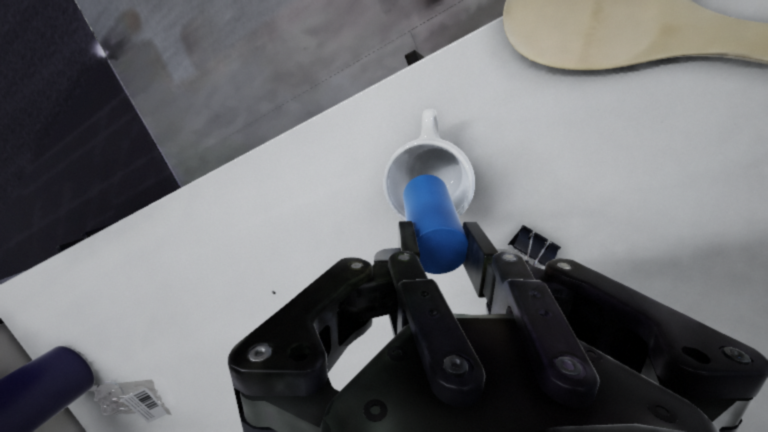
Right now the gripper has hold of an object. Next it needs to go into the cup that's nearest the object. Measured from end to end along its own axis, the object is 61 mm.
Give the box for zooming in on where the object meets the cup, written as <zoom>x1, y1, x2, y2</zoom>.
<zoom>310, 90, 520, 300</zoom>
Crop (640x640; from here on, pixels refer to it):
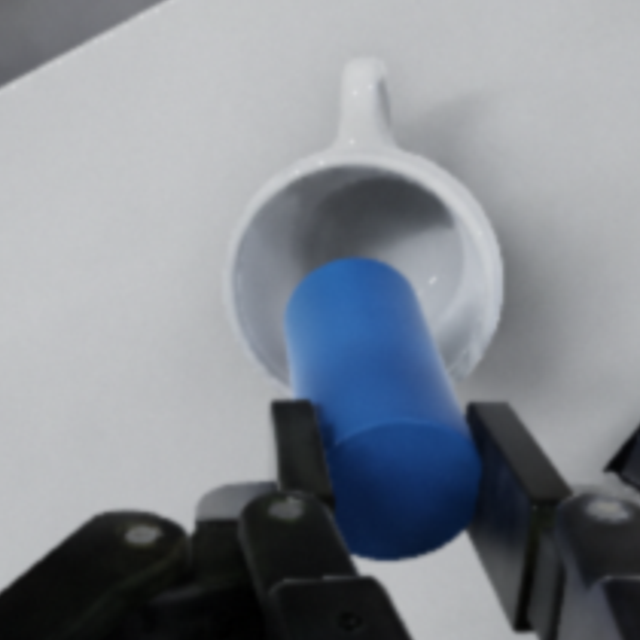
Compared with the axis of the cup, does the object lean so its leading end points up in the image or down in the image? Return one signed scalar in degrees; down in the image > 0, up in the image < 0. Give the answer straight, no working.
-12
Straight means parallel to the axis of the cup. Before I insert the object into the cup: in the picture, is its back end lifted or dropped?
Dropped
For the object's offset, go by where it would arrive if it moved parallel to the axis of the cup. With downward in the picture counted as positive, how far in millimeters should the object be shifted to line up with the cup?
-3 mm
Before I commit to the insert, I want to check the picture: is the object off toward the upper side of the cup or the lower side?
It's off toward the lower side in the picture.
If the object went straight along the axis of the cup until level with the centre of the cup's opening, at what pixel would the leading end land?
[359, 306]
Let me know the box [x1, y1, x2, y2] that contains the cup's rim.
[234, 168, 484, 411]
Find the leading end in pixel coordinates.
[351, 319]
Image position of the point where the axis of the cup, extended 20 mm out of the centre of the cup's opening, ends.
[338, 318]
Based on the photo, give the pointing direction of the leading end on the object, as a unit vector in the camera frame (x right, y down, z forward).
[-0.01, -0.52, 0.85]
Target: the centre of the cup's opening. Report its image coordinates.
[354, 294]
